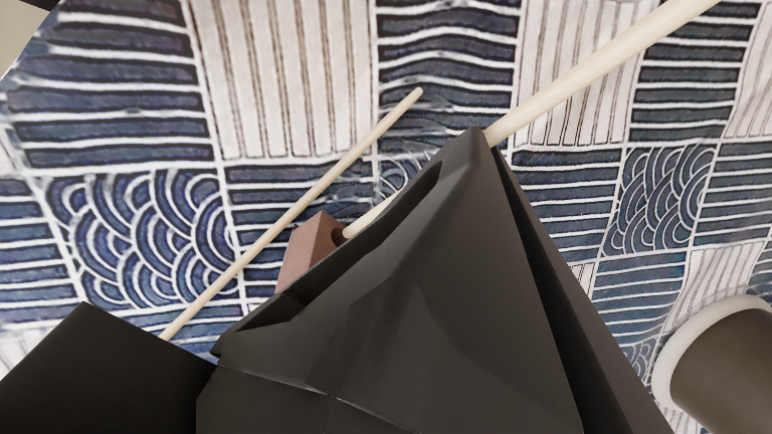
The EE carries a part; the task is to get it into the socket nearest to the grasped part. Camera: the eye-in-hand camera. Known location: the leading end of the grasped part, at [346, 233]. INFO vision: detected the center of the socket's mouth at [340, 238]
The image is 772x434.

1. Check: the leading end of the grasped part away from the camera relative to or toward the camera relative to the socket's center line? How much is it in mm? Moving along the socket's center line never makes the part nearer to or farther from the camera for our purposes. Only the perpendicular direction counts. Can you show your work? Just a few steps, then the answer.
Leading end at [346, 233], socket at [340, 238]
Gap along the axis ≈ 1.8 mm
Pushed straight in, it lands at [344, 235]
Its miss has a component of 5.4 px away from the camera
Scale that way ≈ 1.4 px/mm
Offset = 5.4 / 1.4 = 3.9 mm
Final answer: away, 3.9 mm
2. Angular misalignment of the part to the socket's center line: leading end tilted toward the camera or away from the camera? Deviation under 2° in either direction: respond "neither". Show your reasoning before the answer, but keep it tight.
If it were straight, the part would be seen about 51° from end-on
It's seen about 35° from end-on
Its back end leans 51 - 35 = 16° toward the camera, so its leading end points away from the camera
Final answer: away
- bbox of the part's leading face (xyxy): [342, 228, 351, 238]
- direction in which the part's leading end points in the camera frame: [-0.57, 0.36, 0.74]
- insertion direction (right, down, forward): [-0.73, 0.45, 0.51]
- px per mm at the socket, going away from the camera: 1.4
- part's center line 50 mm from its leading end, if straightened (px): [434, 178]
